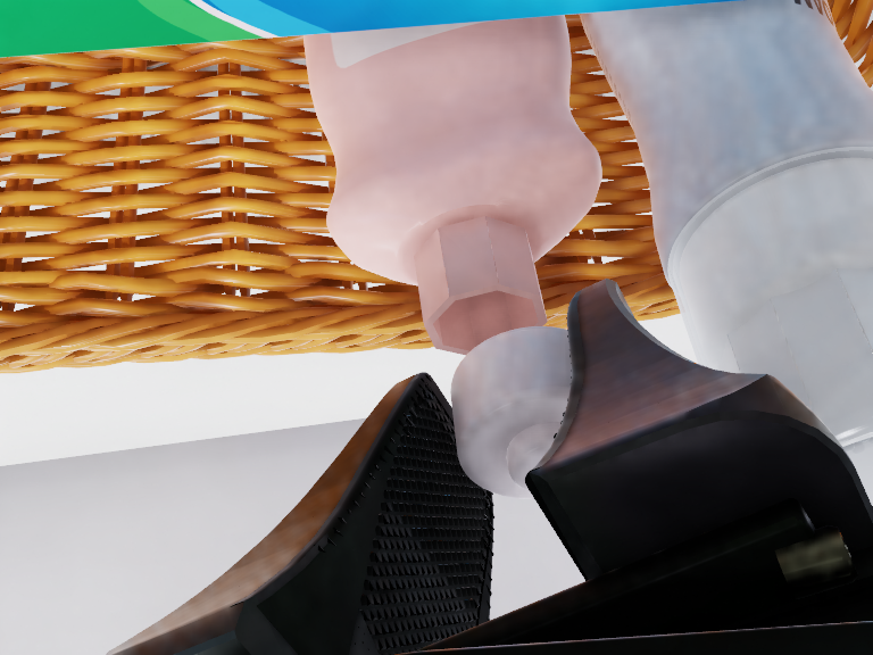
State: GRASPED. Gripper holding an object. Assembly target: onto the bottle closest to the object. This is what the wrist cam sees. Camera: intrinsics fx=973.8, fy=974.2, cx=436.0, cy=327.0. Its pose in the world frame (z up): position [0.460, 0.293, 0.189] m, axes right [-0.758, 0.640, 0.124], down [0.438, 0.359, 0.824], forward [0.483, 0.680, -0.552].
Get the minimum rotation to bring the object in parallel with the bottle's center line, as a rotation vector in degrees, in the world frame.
[-11, 6, 0]
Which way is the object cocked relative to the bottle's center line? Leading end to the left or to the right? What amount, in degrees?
Right, 0.8°
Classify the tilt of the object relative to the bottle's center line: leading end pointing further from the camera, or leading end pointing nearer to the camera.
Further
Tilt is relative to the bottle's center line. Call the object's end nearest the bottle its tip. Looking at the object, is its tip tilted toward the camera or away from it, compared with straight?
away
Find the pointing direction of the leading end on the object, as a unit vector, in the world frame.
[0.10, 0.20, -0.97]
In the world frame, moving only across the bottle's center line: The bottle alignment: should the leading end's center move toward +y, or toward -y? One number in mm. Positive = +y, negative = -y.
-7.9
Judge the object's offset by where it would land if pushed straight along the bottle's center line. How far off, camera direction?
6.1 mm too far from the camera.
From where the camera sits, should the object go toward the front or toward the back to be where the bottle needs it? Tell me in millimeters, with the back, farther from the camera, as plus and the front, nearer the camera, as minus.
-6.1 mm
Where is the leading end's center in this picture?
(529,380)
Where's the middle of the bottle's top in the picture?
(485,322)
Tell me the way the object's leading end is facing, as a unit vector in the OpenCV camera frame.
[-0.07, -0.69, 0.72]
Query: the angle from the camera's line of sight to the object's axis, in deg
47.6°
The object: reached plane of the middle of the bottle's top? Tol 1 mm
No
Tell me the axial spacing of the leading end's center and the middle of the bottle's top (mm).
8.3 mm
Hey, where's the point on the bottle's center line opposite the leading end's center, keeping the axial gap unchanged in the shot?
(493,366)
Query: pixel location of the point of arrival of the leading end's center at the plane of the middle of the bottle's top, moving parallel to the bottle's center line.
(520,336)
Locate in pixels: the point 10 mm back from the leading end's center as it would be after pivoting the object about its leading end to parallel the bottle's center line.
(540,435)
